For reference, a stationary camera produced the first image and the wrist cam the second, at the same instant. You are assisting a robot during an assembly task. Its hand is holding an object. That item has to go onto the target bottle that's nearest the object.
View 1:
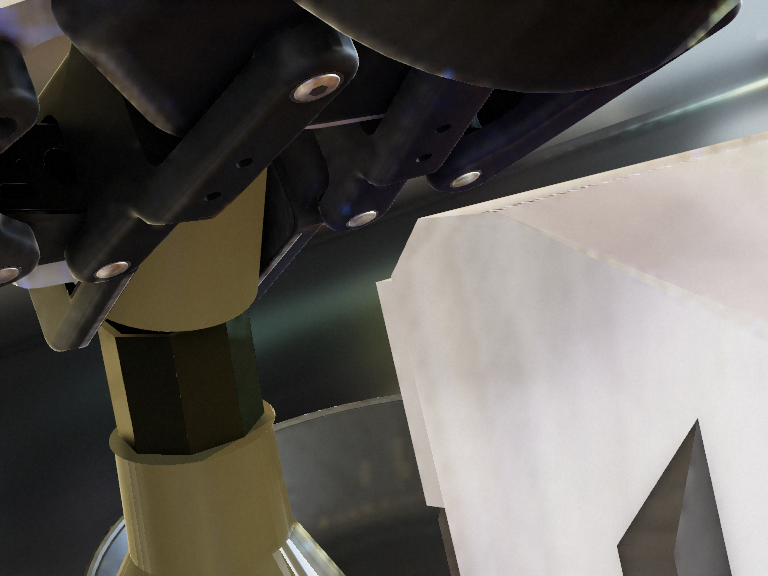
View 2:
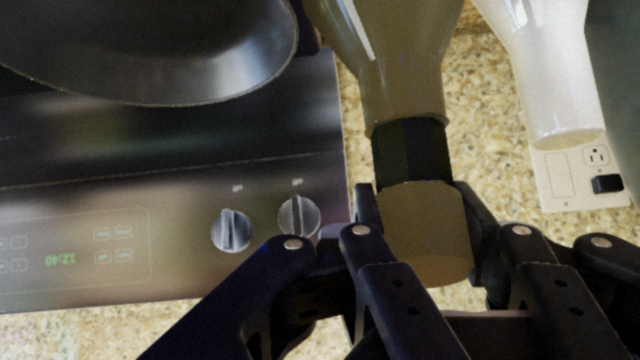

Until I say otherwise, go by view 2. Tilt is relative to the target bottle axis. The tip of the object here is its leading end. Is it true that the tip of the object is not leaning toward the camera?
Yes

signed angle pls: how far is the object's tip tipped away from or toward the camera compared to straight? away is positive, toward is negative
+18°

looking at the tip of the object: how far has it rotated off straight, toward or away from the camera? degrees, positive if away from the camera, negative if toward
+18°

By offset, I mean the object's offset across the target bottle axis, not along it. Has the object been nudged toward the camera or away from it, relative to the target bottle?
Away from it
